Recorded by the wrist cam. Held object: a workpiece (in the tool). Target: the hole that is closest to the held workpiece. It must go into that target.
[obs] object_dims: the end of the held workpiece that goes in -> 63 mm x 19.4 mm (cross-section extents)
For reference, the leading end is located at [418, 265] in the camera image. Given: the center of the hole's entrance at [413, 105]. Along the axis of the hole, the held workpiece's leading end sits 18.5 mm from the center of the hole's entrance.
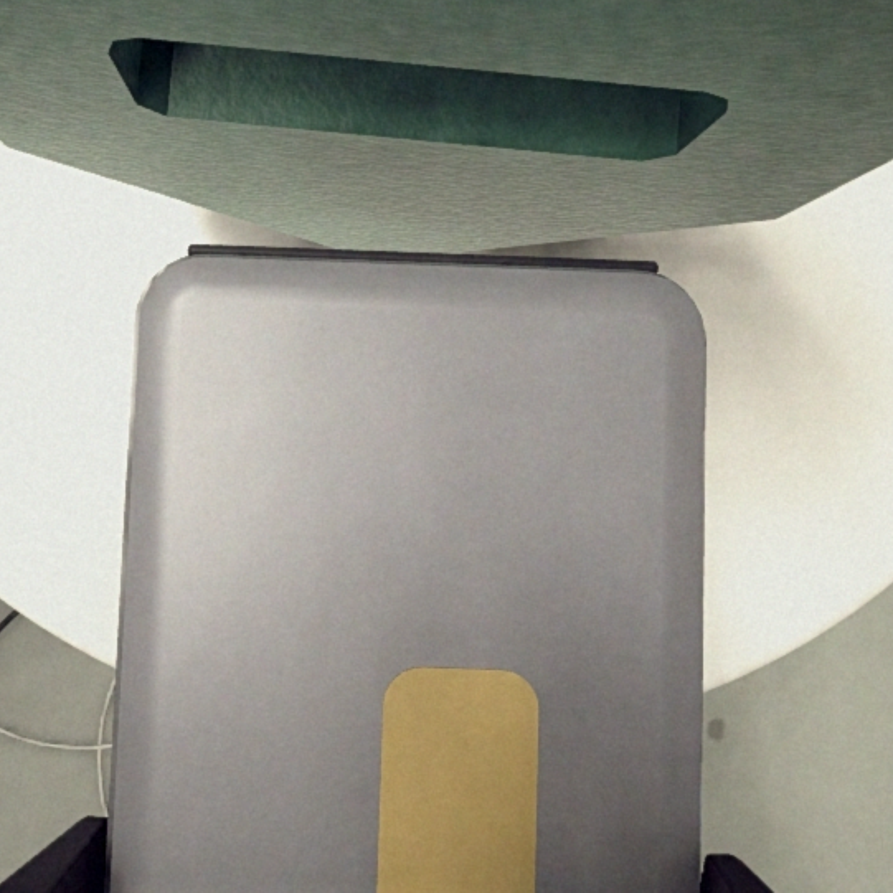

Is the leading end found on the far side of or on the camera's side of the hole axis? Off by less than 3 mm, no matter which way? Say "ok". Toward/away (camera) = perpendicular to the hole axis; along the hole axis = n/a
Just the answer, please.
ok
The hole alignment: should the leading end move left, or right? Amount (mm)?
2 mm left
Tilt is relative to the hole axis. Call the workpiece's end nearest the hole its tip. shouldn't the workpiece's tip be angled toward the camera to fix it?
yes
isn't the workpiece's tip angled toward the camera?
no
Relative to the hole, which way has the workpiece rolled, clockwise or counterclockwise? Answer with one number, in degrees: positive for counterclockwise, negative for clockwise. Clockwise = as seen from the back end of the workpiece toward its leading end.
1
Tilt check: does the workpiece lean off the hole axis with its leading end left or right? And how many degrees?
3 degrees left
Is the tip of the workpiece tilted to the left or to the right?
The tip is tilted to the left.
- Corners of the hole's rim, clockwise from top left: [96, 33], [746, 95], [665, 163], [141, 114]
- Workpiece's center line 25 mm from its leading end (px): [411, 480]
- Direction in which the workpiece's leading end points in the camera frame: [0.04, -1.00, 0.07]
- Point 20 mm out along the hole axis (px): [398, 275]
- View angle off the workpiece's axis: 77 degrees
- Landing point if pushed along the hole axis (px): [432, 109]
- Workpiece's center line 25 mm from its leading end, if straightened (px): [399, 479]
